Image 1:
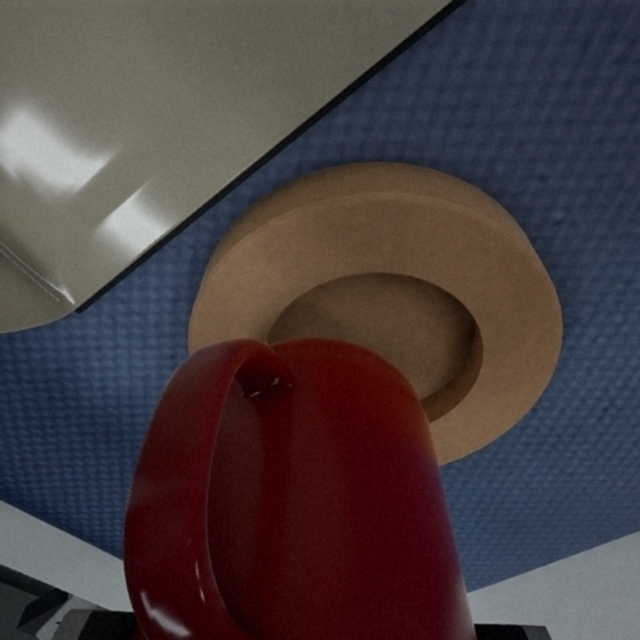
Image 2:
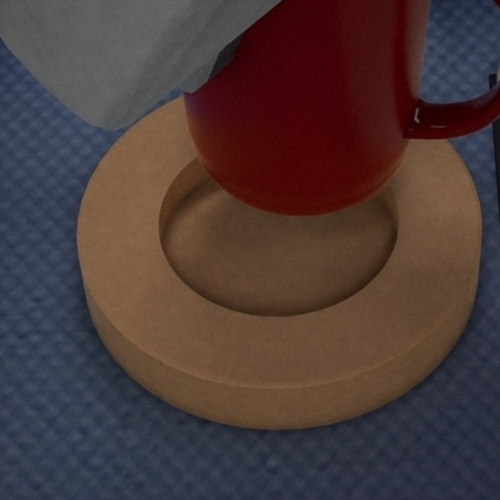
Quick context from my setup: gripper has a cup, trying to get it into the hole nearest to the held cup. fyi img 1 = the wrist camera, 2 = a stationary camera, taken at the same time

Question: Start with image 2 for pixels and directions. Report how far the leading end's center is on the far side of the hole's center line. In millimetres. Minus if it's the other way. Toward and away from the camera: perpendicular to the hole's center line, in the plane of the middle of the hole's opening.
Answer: 16.8

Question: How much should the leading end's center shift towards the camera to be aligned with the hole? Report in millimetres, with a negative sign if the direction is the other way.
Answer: 16.8

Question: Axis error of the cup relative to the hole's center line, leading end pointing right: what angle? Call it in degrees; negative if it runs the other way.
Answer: -1

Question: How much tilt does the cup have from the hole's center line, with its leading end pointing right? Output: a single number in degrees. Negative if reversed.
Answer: -1

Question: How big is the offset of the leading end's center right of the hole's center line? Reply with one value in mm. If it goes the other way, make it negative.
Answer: 7.5

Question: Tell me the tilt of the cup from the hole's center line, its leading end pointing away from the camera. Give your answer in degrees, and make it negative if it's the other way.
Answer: 1
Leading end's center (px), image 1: [315, 415]
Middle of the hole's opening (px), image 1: [372, 364]
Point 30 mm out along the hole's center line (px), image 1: [378, 437]
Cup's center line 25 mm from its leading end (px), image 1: [313, 484]
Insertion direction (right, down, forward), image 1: [0.02, -0.61, 0.79]
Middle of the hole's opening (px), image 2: [278, 219]
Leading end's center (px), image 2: [300, 135]
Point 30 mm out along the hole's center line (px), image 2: [275, 150]
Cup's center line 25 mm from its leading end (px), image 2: [301, 75]
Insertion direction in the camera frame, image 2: [0.04, 0.62, 0.78]
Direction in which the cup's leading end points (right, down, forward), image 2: [0.02, 0.61, 0.79]
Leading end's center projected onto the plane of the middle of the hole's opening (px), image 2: [302, 174]
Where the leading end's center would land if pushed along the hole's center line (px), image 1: [317, 376]
